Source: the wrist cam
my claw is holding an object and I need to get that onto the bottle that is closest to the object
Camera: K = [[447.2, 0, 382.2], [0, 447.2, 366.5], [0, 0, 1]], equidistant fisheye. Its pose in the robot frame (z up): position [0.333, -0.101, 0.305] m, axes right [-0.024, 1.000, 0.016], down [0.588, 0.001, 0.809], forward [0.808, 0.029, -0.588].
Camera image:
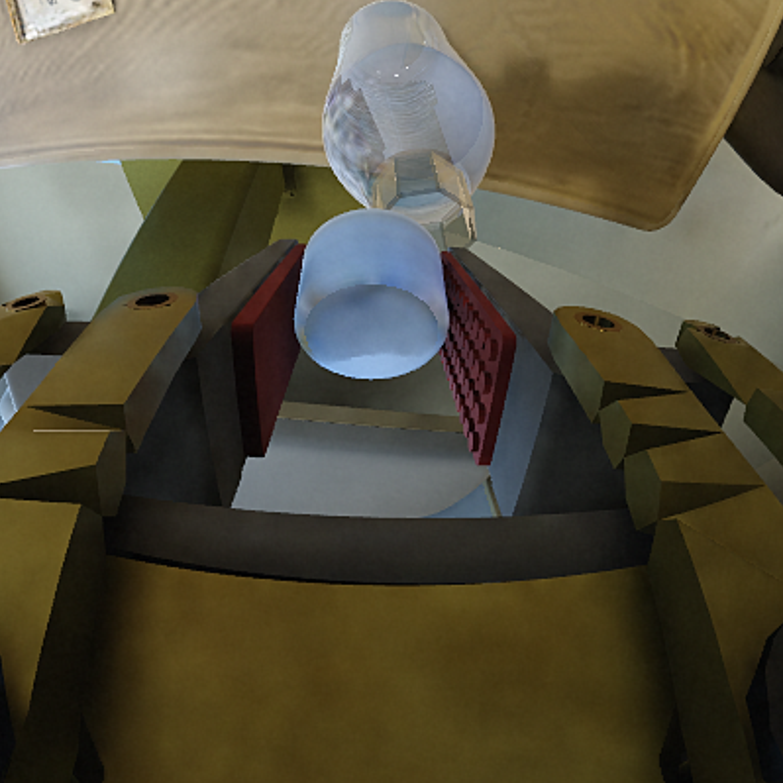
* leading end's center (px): (372, 265)
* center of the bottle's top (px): (426, 231)
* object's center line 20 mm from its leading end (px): (371, 326)
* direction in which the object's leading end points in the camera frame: [-0.01, -0.77, 0.64]
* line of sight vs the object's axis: 37.5°
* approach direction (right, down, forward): [-0.02, -0.81, 0.59]
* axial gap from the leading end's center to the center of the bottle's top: 10.2 mm
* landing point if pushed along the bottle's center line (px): (372, 238)

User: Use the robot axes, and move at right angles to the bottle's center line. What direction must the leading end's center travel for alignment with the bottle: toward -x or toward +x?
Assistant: -x

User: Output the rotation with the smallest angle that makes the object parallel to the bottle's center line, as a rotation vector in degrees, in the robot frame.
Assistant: [0, 3, 0]

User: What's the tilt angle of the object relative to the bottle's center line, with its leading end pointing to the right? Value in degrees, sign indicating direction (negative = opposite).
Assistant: -0.1

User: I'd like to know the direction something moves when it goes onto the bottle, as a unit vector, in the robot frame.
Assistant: [0.00, 0.00, -1.00]

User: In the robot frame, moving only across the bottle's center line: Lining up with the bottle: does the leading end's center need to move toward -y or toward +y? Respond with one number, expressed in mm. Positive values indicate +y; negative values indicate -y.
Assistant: 13.3

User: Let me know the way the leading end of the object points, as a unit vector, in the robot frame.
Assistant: [0.06, 0.00, -1.00]

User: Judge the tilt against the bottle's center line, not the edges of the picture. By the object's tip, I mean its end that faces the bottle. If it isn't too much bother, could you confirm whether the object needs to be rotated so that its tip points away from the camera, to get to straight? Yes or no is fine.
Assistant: No

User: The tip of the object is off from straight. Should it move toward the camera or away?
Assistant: toward
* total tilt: 3.4°
